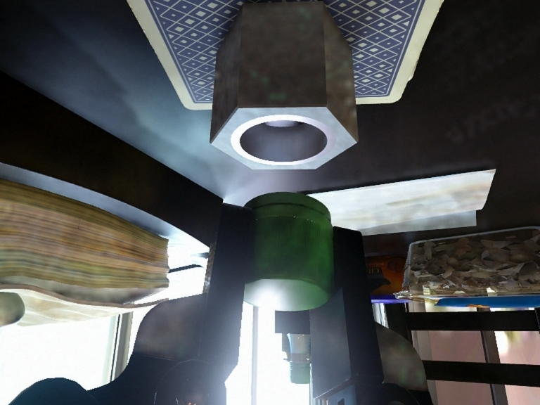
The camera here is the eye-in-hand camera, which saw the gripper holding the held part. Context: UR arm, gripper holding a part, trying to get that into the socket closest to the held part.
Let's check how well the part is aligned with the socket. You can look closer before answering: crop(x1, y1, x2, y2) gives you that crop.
crop(120, 20, 450, 350)
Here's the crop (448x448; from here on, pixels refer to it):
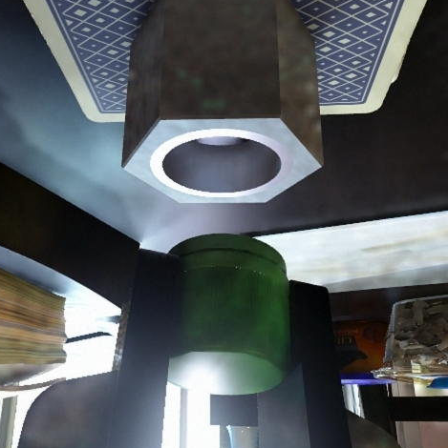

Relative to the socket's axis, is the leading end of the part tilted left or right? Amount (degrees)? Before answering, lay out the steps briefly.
Leading end at [224, 268]
20 mm back along its center line: [220, 361]
If it were straight, that would be at [224, 368]
The difference has a component of 3.6 px left
At about 5.34 px/mm, that's 3.6 / 5.34 = 0.7 mm
Its tail end leans asin(0.7 / 20) = 2° that way, so its leading end points right
Answer: 2° right

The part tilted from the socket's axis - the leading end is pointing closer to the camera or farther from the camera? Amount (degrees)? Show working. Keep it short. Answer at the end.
If it were straight, the part would be seen about 74° from end-on
It's seen about 58° from end-on
Its tail end leans 74 - 58 = 16° closer to the camera, so its leading end points farther from the camera
Answer: 16° farther

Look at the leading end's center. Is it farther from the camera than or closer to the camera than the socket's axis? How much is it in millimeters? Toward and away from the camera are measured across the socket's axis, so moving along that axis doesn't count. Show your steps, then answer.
Leading end at [224, 268], socket at [221, 167]
Gap along the axis ≈ 24.2 mm
Pushed straight in, it lands at [224, 163]
Its miss has a component of 4.4 px closer to the camera
Scale that way ≈ 2.15 px/mm
Offset = 4.4 / 2.15 = 2.0 mm
Answer: 2.0 mm closer
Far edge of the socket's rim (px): [221, 193]
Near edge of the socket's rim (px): [221, 136]
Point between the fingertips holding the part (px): [221, 293]
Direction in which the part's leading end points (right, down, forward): [0.06, -0.83, 0.56]
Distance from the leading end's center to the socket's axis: 2.2 mm
